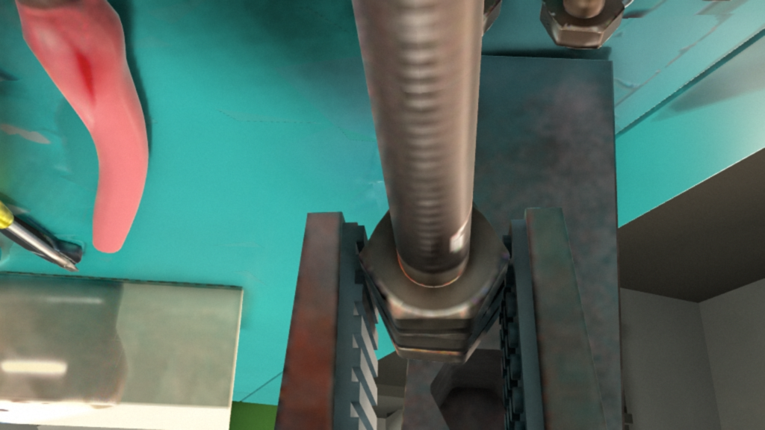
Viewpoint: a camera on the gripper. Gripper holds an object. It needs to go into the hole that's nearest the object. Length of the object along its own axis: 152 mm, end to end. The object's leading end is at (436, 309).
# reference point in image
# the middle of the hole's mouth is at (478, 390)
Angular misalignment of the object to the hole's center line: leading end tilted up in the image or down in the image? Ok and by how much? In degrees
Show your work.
Leading end at (436, 309)
50 mm back along its center line: (426, 142)
If it were straight, that would be at (430, 136)
The difference has a component of 5.0 px down in the image
At about 9.36 px/mm, that's 5.0 / 9.36 = 0.5 mm
Its rear end leans asin(0.5 / 50) = 1° that way, so its leading end points up in the image
Answer: 1° up
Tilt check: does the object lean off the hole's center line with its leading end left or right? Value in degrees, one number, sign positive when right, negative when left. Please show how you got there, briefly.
Leading end at (436, 309)
50 mm back along its center line: (426, 142)
If it were straight, that would be at (430, 136)
The difference has a component of 3.9 px left
At about 10.97 px/mm, that's 3.9 / 10.97 = 0.4 mm
Its rear end leans asin(0.4 / 50) = 0° that way
Answer: 0
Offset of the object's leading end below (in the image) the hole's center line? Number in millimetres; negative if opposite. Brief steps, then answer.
Leading end at (436, 309), hole at (478, 390)
Gap along the axis ≈ 49.5 mm
Pushed straight in, it lands at (439, 382)
Its miss has a component of 9.4 px up in the image
Scale that way ≈ 4.69 px/mm
Offset = 9.4 / 4.69 = 2.0 mm
Answer: -2.0
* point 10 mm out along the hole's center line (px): (480, 380)
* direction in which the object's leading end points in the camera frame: [0.09, 0.42, 0.90]
